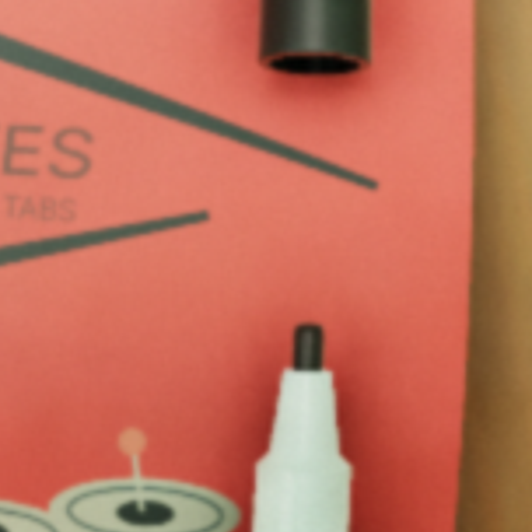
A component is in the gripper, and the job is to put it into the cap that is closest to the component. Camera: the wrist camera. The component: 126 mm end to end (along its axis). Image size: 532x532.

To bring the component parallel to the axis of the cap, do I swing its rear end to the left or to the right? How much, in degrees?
left, 1 degree
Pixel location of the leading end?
(309, 323)
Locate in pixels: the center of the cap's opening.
(314, 65)
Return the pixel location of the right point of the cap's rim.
(361, 66)
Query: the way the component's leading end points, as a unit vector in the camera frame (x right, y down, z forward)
[0.04, -1.00, 0.08]
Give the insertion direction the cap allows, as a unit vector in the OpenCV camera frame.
[0.05, -1.00, 0.07]
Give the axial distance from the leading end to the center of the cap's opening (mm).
33.4 mm
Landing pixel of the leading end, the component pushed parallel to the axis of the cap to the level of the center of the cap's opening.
(317, 61)
